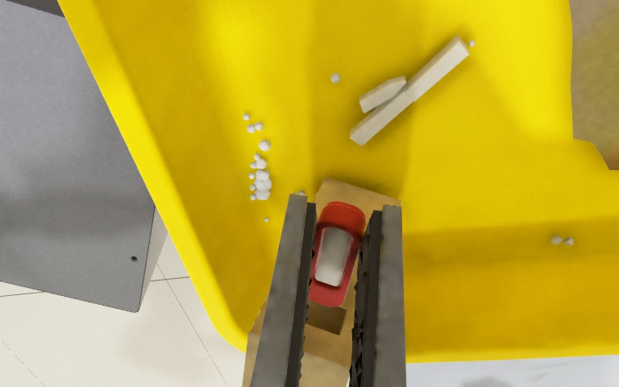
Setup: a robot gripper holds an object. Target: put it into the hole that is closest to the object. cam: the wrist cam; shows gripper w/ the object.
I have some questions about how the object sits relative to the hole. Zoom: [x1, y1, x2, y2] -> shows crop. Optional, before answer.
[170, 127, 430, 387]
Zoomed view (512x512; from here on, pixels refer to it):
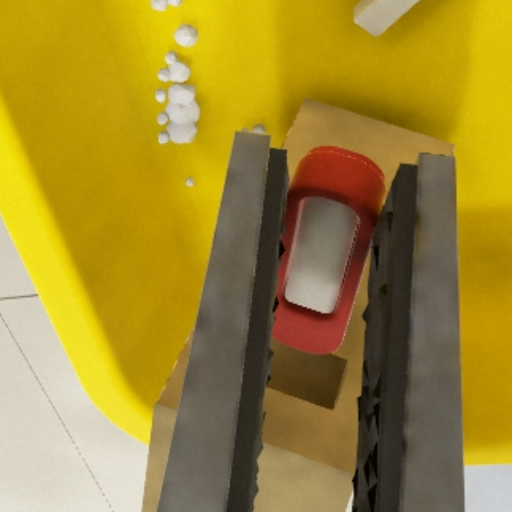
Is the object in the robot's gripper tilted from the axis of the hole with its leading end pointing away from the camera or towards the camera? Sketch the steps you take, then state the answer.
Leading end at [303, 329]
30 mm back along its center line: [332, 210]
If it were straight, that would be at [339, 185]
The difference has a component of 24.5 px towards the camera
At about 5.29 px/mm, that's 24.5 / 5.29 = 4.6 mm
Its back end leans asin(4.6 / 30) = 9° that way, so its leading end points away from the camera
Final answer: away
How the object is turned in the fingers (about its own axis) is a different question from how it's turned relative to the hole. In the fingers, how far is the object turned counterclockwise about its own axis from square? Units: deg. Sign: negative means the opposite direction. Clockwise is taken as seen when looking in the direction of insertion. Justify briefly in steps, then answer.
Across its leading end, its midline runs from [274, 320] to [333, 339]
Square in the fingers, that would run from [273, 325] to [334, 334]
So it's rolled about 12° clockwise
Final answer: -12
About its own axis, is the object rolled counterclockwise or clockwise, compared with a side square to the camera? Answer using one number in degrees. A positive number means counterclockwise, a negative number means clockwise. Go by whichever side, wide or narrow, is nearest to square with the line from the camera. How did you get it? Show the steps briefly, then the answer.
Across its leading end, its midline runs from [274, 320] to [333, 339]
Square to the camera, that would run from [273, 322] to [334, 337]
So it's rolled about 4° clockwise
Final answer: -4
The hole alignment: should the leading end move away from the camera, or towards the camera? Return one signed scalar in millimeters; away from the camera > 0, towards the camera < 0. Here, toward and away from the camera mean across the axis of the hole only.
1.8
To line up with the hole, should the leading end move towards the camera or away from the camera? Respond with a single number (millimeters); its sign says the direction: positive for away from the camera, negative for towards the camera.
1.8
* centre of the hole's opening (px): [297, 369]
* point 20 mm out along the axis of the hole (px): [318, 285]
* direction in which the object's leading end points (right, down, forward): [-0.10, 0.64, 0.76]
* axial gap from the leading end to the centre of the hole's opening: 11.8 mm
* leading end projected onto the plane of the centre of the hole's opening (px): [292, 377]
